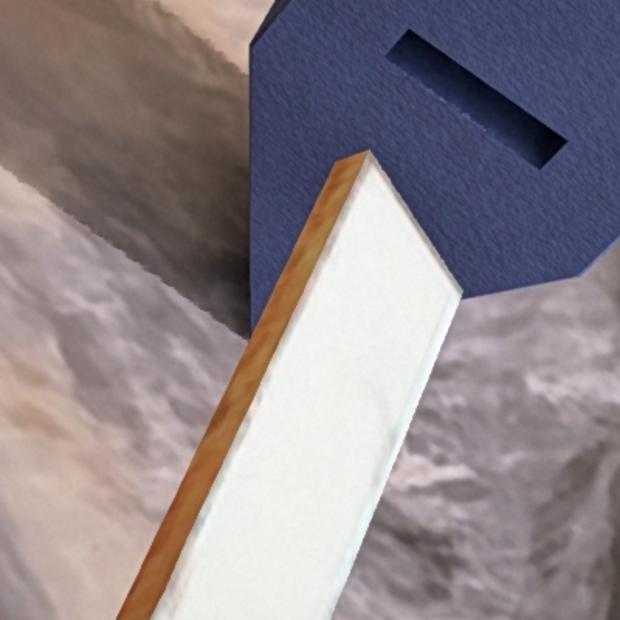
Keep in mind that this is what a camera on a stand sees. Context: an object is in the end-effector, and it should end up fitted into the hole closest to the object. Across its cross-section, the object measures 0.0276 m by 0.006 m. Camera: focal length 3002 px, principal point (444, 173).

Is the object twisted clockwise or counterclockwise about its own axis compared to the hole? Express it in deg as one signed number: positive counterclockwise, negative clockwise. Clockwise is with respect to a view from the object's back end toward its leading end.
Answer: -27
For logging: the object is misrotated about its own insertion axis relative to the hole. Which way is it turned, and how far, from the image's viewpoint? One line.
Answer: clockwise 27 degrees
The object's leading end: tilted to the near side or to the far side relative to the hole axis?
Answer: far side
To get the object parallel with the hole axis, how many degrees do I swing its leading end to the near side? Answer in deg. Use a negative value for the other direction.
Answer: 4
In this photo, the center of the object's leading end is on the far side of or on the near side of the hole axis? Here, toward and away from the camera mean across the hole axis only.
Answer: far side
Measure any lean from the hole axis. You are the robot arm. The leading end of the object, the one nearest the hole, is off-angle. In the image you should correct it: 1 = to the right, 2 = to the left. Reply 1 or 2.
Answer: 1
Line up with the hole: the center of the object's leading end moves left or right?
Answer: right
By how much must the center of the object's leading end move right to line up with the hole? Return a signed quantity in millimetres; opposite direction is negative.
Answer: 1.8
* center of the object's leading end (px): (400, 226)
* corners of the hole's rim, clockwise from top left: (408, 28), (568, 141), (540, 170), (382, 59)
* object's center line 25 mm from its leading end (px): (352, 334)
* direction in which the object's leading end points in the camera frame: [0.26, -0.60, 0.76]
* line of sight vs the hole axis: 43°
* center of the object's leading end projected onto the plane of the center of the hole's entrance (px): (456, 111)
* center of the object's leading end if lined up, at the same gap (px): (419, 215)
